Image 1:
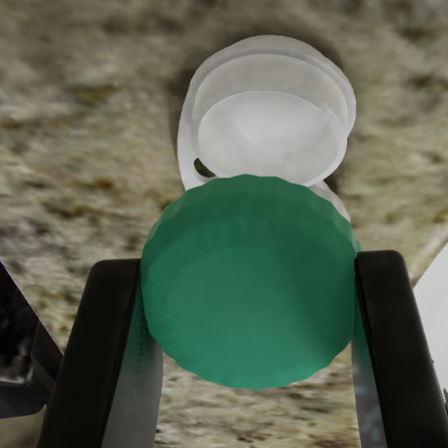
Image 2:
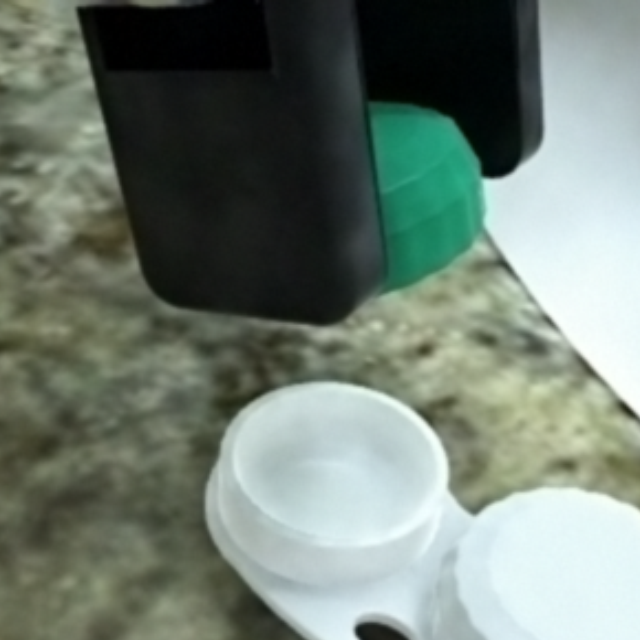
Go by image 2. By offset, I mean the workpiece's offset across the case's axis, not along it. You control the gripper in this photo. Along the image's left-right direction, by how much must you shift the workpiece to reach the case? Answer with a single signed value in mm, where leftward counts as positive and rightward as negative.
-3.5 mm

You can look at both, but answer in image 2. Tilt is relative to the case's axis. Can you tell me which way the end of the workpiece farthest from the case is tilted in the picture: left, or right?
Left

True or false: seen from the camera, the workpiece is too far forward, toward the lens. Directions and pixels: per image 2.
False

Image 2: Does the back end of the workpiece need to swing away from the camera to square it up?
No

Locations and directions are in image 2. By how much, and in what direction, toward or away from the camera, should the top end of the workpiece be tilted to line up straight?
12.4° toward the camera

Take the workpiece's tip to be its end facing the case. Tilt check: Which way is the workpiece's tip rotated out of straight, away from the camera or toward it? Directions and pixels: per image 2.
The tip is rotated 12.4° toward the camera.
